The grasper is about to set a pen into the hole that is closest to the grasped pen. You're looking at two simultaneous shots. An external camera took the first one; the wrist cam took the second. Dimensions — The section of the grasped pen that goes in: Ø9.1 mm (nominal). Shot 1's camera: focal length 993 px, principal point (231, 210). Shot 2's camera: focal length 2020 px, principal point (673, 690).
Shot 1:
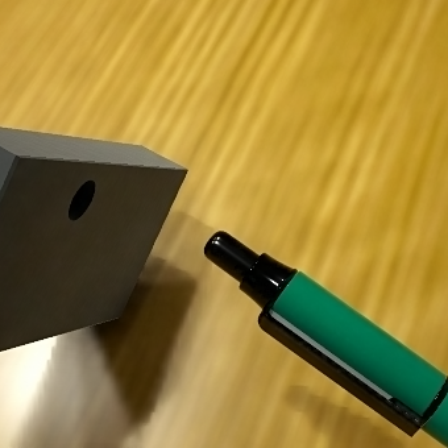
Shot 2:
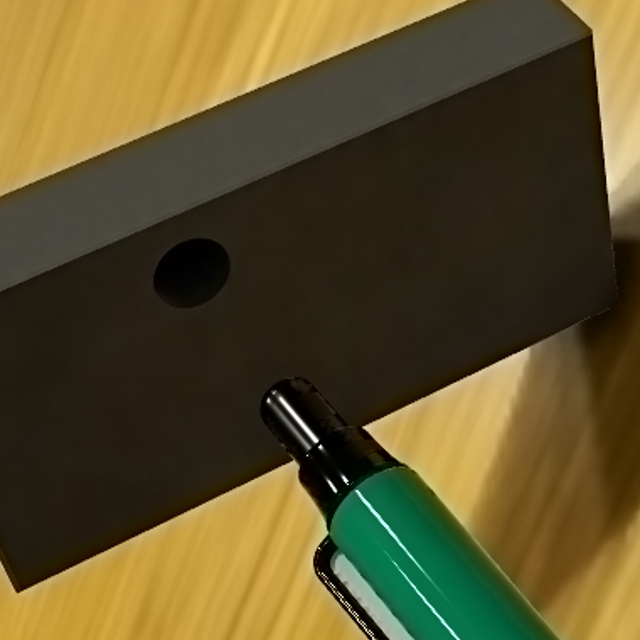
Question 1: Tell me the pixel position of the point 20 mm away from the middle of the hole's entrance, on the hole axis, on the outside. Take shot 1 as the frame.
(160, 243)

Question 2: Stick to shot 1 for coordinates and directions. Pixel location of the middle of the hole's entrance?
(82, 200)

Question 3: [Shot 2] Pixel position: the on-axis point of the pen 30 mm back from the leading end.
(439, 583)

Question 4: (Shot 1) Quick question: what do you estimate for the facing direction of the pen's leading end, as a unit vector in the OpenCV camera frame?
[-0.81, -0.57, 0.15]

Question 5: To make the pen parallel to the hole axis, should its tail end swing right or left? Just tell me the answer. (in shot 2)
Left

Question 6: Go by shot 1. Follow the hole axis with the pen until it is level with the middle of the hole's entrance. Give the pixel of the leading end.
(89, 175)

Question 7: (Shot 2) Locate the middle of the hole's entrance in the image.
(192, 273)

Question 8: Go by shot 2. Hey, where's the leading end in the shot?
(279, 393)

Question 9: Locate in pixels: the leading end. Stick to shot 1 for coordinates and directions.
(209, 240)

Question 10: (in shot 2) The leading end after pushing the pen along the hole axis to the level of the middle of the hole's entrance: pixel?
(165, 242)

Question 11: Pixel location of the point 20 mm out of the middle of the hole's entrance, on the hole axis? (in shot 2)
(266, 372)

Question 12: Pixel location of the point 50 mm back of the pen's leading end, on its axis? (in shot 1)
(415, 388)

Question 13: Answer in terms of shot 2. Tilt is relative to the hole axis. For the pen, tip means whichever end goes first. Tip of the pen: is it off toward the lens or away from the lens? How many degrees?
Toward the lens, 9.7°

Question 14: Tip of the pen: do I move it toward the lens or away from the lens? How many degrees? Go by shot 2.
Away from the lens, 9.7°

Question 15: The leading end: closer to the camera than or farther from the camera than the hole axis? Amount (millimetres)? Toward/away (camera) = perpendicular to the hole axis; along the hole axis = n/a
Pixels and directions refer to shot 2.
Closer, 6 mm

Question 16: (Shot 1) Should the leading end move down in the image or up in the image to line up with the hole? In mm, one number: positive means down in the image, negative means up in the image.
5

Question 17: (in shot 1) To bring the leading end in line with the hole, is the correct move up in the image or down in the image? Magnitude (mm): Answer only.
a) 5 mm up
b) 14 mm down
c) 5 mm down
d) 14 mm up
c

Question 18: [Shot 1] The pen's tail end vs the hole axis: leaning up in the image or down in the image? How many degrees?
Down, 7.5 deg

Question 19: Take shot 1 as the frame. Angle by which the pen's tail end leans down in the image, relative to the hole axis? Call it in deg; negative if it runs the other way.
7.5

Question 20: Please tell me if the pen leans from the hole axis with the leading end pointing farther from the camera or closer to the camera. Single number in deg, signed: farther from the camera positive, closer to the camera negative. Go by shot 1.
-6.7

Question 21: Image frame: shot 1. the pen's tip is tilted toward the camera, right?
yes
